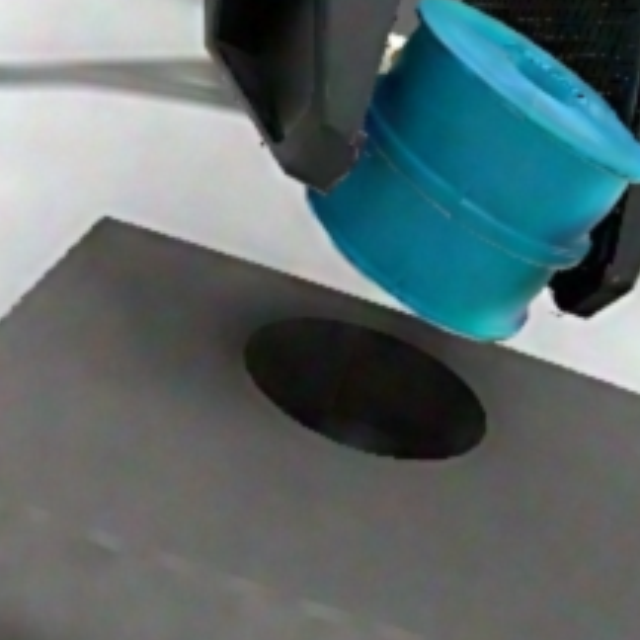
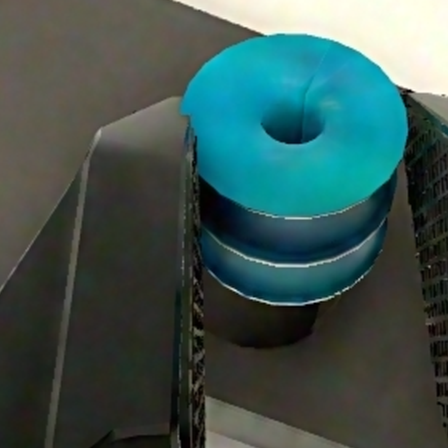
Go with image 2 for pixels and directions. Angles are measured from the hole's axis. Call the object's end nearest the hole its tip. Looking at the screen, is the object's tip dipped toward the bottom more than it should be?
Yes

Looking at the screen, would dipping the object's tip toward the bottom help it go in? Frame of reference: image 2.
No

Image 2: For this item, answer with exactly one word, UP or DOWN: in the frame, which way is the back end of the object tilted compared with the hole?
UP

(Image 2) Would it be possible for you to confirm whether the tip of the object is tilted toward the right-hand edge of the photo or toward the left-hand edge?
It is tilted toward the right-hand edge.

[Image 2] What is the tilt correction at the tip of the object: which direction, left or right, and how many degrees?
Left, 13°

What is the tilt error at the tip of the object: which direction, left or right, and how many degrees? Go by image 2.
Right, 13°
